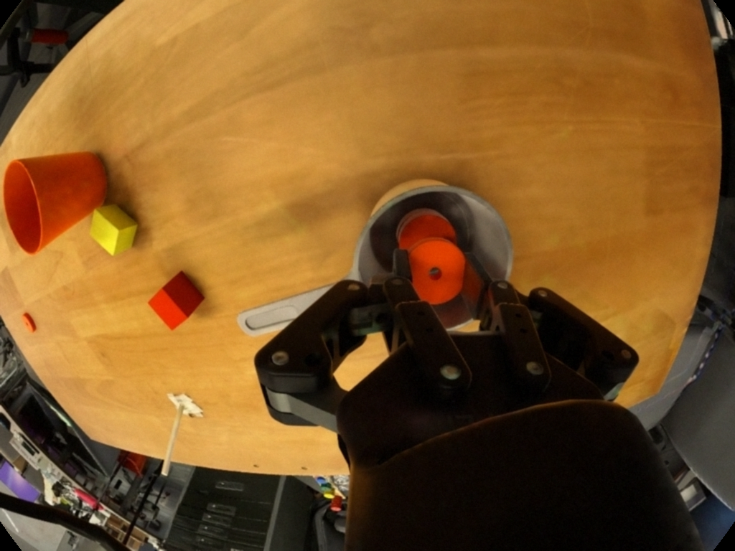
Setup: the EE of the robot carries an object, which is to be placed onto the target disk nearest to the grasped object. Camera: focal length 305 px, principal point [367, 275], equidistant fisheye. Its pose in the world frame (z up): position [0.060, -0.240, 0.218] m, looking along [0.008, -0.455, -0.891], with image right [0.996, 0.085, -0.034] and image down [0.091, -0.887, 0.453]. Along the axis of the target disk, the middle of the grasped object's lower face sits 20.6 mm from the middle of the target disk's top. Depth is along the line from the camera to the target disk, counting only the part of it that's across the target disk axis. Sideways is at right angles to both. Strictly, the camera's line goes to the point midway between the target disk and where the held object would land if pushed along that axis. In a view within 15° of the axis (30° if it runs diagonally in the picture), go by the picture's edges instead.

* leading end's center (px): [432, 268]
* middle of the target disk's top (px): [428, 243]
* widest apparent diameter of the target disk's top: 58 px
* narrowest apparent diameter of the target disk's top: 54 px
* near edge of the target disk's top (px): [418, 217]
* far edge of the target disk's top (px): [437, 268]
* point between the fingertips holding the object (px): [432, 265]
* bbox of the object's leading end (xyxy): [401, 236, 463, 298]
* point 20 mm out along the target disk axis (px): [433, 256]
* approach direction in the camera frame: [0.03, -0.45, 0.89]
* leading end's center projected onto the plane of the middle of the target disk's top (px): [427, 254]

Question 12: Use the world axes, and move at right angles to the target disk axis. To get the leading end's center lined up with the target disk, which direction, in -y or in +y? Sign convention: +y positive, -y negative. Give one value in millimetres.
+7.5

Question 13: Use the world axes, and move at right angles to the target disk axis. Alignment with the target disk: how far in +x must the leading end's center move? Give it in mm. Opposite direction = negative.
-0.7

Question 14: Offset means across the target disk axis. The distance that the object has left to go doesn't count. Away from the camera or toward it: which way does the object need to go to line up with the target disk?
toward

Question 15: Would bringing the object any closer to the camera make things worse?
No

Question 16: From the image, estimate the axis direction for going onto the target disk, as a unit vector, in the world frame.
[0.00, 0.00, -1.00]

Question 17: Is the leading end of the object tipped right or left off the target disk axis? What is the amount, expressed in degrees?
5° left

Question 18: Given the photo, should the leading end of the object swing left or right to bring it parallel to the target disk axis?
right

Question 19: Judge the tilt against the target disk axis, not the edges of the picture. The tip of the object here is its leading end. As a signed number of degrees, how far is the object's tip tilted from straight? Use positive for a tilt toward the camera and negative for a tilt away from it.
-10°

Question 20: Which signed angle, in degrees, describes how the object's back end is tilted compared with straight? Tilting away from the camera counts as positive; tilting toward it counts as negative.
-10°

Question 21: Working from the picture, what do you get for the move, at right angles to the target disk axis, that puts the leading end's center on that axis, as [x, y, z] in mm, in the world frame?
[-0.7, 7.5, 0.0]
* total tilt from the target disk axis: 11°
